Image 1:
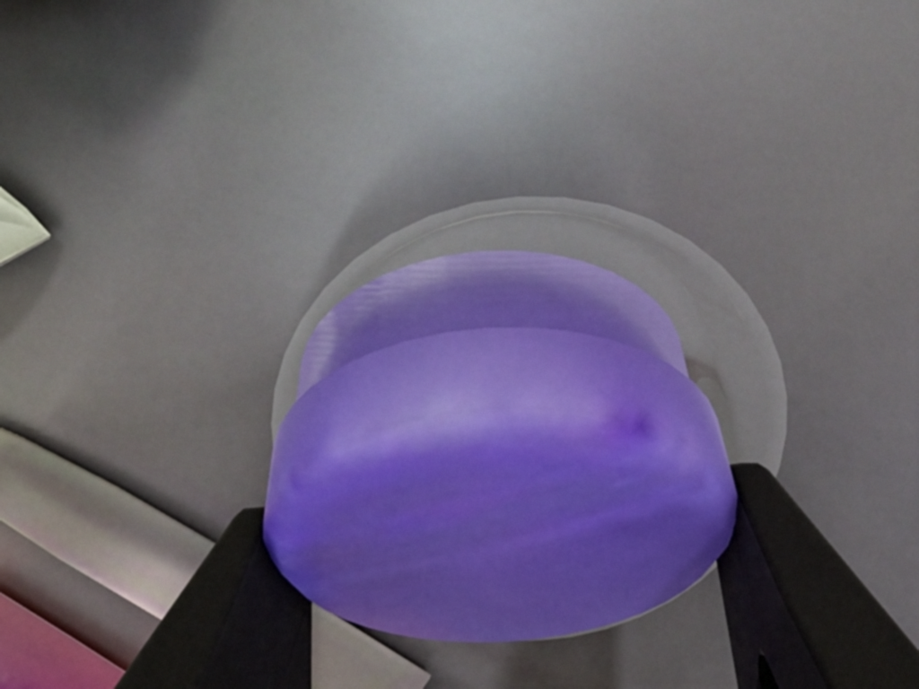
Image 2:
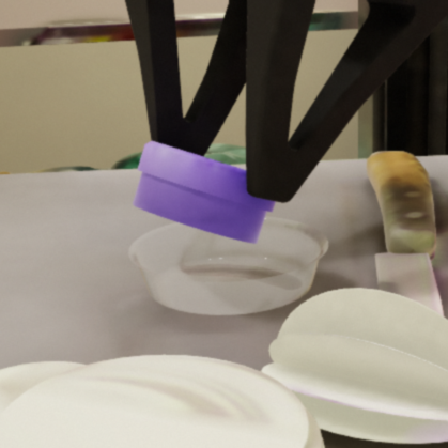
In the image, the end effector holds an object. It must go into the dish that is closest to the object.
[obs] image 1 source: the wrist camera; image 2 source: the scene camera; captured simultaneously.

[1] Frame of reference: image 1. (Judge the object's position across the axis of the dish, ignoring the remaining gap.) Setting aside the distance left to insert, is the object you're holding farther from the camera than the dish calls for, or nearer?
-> Nearer
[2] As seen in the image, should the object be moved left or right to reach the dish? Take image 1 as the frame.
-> Right
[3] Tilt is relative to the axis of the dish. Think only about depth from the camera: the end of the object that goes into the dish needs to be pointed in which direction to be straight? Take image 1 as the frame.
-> Away from the camera
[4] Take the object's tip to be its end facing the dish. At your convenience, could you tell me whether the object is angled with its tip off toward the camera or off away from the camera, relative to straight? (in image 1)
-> Toward
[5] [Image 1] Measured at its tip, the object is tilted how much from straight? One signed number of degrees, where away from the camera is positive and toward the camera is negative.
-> -25°
